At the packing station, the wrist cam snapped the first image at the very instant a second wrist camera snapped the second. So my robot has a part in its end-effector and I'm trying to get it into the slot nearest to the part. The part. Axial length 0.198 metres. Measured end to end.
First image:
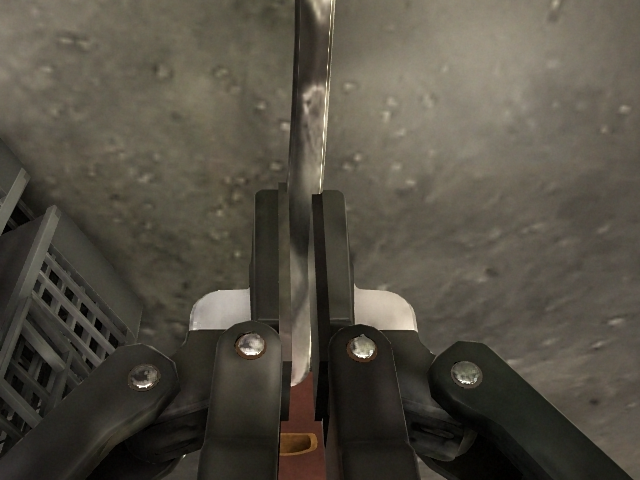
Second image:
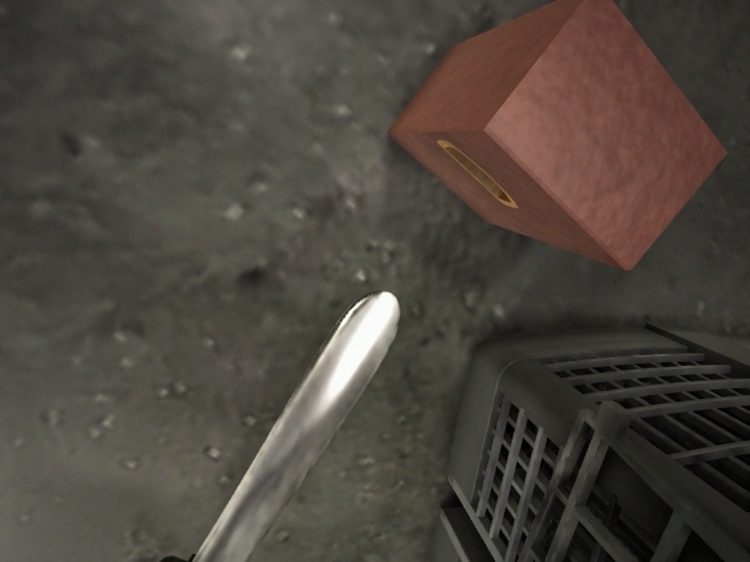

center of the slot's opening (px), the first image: (284, 444)
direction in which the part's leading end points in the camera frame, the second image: [0.54, -0.83, 0.13]
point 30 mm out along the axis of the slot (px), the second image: (387, 293)
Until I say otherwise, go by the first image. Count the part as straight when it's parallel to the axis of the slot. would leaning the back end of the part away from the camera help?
yes
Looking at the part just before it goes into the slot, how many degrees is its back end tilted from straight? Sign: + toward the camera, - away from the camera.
+12°
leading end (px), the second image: (390, 294)
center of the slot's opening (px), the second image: (480, 175)
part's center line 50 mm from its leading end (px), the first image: (295, 278)
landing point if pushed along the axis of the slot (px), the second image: (483, 175)
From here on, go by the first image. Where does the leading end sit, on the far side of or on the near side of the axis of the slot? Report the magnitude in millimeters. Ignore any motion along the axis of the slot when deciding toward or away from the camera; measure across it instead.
near side, 2 mm
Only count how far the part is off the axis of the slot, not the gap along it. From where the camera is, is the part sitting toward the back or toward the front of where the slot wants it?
front
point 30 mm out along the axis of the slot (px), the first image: (288, 379)
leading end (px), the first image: (288, 383)
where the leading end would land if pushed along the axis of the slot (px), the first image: (285, 448)
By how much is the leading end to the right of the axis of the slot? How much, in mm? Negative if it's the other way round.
0
